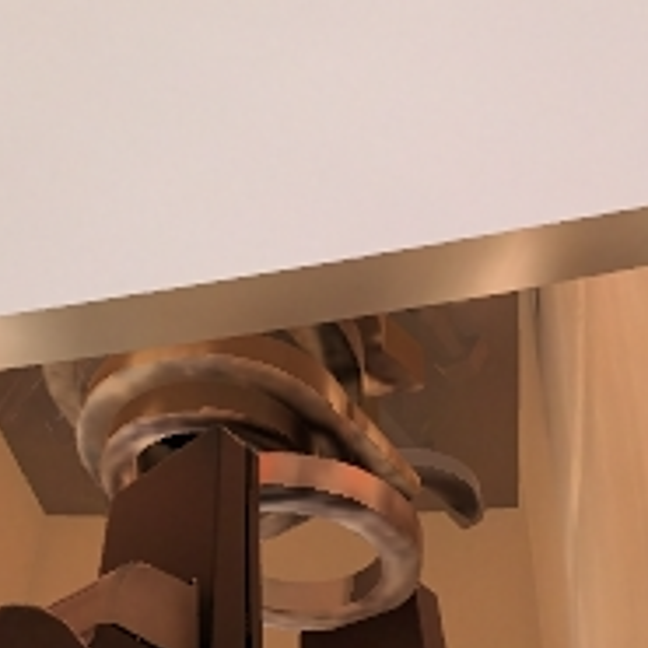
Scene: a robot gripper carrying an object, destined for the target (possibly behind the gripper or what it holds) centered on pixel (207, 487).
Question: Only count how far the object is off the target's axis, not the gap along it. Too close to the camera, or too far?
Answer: Too close.
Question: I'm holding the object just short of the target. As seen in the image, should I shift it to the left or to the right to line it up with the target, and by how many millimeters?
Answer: To the left, 14 mm
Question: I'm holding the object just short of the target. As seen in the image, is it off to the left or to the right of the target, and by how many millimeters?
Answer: To the right, 14 mm
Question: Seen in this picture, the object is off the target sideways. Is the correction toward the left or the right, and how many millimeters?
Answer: Toward the left, 14 mm
